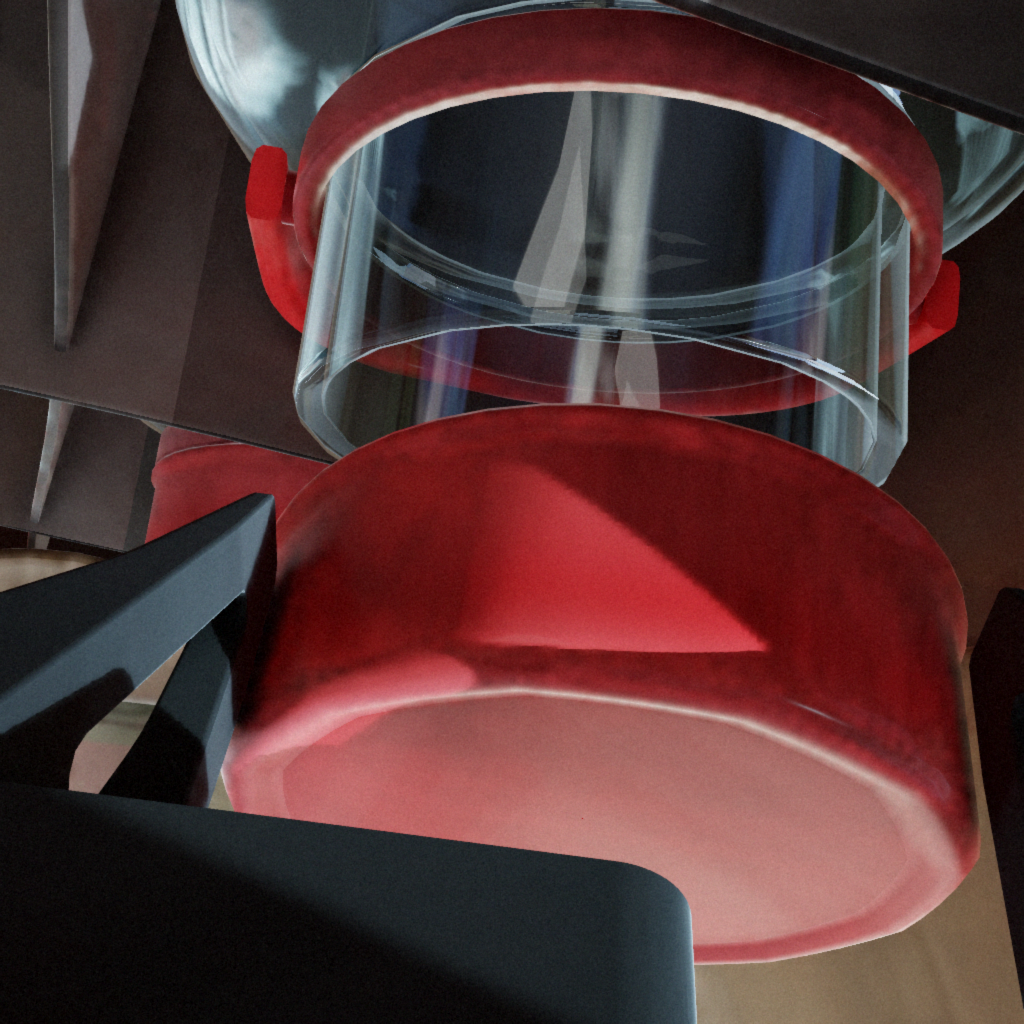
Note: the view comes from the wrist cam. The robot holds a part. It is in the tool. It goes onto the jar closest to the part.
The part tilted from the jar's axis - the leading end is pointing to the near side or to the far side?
Far side
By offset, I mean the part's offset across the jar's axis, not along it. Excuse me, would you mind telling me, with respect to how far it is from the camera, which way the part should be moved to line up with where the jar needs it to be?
Nearer the camera
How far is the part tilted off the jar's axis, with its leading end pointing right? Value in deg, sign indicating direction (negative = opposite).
0
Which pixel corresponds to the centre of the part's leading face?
(602, 633)
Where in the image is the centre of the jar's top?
(590, 452)
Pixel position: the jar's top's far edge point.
(586, 530)
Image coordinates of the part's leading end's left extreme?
(270, 600)
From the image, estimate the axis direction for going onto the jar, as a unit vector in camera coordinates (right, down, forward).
[0.10, -0.96, 0.27]
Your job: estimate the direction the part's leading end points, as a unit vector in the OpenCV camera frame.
[0.12, -0.79, 0.60]
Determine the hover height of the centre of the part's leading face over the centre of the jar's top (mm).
29 mm
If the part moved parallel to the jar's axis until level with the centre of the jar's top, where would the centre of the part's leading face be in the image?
(616, 461)
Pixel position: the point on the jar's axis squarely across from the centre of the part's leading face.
(575, 627)
